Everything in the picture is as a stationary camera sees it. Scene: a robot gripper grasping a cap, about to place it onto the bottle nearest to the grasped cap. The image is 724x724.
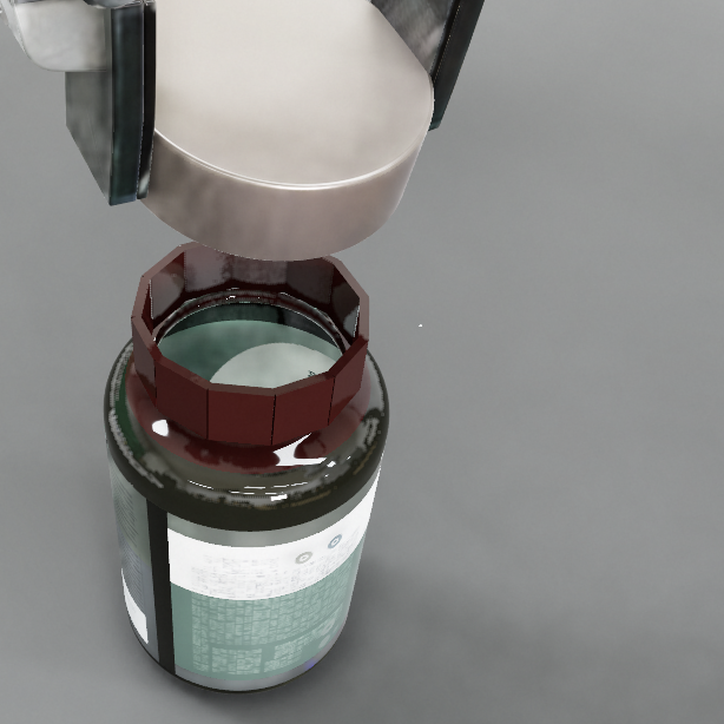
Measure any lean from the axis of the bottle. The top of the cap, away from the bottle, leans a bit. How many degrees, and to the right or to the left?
6° to the right

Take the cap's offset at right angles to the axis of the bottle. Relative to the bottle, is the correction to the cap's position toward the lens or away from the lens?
Toward the lens

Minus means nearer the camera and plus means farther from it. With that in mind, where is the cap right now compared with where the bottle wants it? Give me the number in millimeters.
+11 mm

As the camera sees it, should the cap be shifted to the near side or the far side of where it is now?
the near side

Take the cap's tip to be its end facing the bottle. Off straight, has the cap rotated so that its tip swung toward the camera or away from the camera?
Away from the camera

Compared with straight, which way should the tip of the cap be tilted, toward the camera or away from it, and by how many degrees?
Toward the camera, 10°
